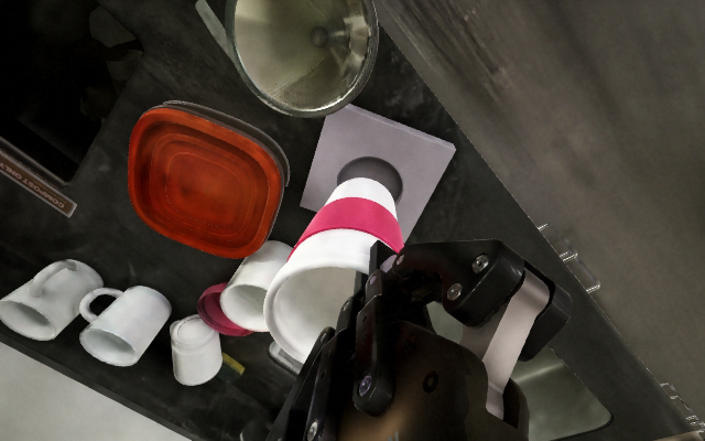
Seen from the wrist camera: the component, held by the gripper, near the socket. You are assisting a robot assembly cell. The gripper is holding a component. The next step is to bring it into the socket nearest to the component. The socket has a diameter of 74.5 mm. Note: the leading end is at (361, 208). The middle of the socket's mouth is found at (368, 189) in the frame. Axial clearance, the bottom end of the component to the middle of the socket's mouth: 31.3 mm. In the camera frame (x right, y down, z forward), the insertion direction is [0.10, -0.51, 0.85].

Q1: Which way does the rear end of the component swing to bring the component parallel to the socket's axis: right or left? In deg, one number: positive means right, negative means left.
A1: 1
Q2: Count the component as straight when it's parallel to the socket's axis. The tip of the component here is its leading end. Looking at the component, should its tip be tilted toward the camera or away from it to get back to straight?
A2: toward
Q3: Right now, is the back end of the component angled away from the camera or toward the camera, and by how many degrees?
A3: Toward the camera, 4 degrees
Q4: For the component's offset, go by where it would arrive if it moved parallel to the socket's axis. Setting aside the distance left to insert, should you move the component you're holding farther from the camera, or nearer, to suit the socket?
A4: Nearer
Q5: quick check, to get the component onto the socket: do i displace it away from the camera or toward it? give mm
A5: toward the camera, 8 mm
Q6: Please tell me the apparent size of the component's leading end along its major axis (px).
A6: 65
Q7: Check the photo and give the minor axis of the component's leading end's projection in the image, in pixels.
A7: 59
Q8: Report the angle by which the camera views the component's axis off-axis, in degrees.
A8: 25
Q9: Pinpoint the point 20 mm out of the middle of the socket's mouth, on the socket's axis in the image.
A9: (367, 197)
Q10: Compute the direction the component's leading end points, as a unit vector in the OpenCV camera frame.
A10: [0.11, -0.45, 0.88]
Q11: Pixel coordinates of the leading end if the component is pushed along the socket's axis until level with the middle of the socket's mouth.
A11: (363, 194)
